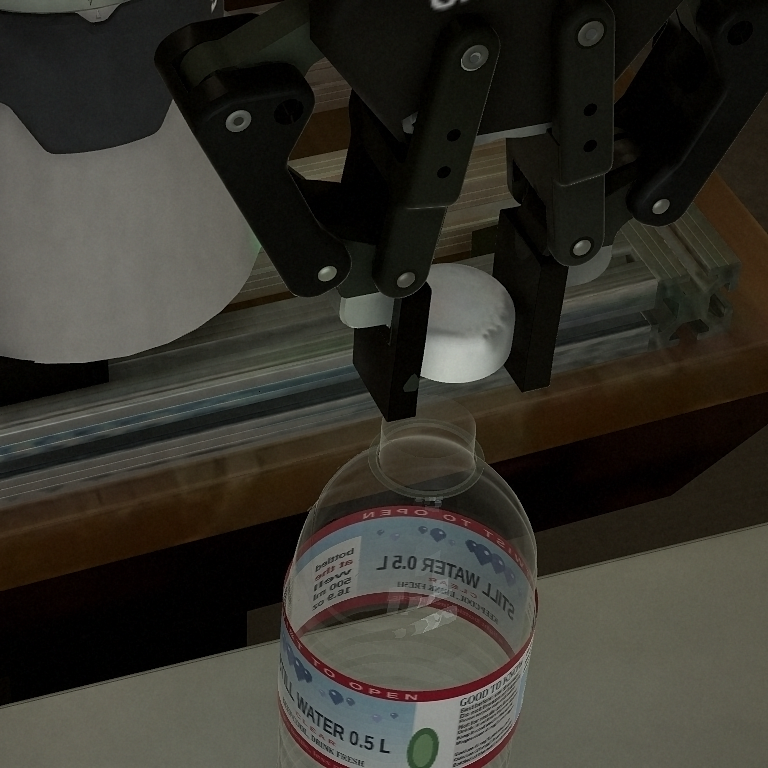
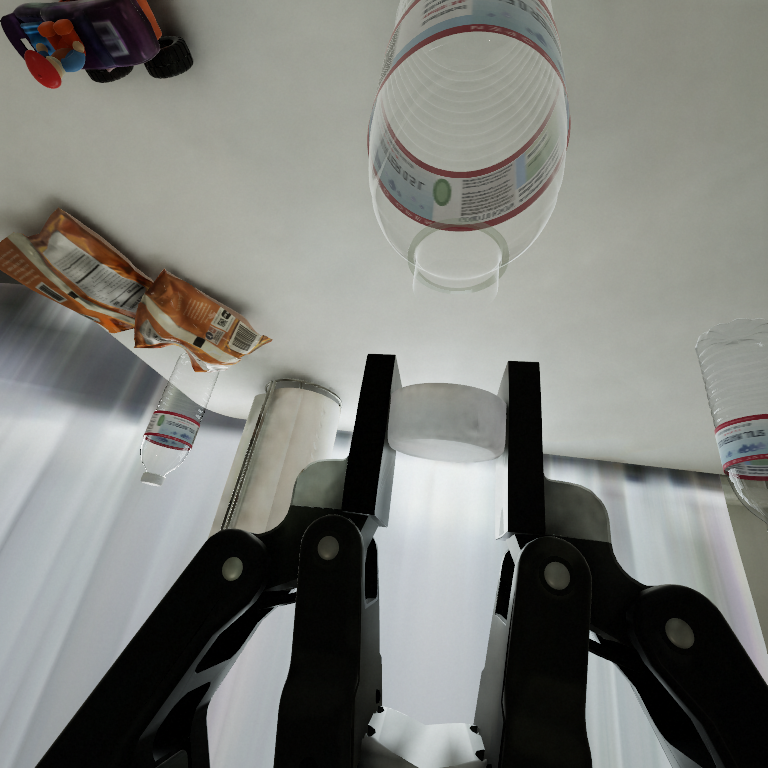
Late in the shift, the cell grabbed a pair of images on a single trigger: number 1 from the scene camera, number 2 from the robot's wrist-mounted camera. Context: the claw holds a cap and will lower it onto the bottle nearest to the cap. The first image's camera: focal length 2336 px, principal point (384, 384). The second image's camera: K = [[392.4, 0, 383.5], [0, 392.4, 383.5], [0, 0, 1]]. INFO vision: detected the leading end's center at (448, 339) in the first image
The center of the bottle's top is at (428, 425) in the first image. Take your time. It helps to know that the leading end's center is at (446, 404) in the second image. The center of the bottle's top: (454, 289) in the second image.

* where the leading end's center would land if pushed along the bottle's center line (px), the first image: (440, 440)
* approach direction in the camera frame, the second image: [0.15, -0.88, 0.44]
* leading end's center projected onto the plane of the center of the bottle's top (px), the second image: (455, 303)
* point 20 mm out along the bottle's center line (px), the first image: (433, 361)
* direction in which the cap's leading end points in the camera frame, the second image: [0.13, -0.92, 0.36]

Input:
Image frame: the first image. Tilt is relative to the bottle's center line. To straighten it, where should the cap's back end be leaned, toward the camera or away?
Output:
It should be leaned away from the camera.

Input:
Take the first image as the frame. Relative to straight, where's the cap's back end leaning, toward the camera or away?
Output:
It's leaning toward the camera.
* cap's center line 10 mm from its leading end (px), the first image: (453, 307)

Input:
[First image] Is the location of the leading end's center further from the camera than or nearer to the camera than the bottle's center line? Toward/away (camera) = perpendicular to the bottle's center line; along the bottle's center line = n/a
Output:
nearer

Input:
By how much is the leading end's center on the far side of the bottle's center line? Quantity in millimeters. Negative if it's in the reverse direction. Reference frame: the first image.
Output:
-4.8

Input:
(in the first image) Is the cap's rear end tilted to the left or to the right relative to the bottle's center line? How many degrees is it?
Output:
right, 3°

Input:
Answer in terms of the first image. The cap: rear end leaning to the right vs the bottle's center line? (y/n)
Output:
yes

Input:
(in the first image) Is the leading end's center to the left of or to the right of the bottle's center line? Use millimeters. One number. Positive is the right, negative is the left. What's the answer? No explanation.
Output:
3.0
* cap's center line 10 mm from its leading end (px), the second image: (443, 444)
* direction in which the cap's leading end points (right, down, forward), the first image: [-0.09, 0.69, 0.72]

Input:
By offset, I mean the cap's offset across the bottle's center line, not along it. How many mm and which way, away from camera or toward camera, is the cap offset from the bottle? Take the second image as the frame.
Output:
5.7 mm away from the camera.

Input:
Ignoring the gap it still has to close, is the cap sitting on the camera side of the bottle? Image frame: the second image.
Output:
No
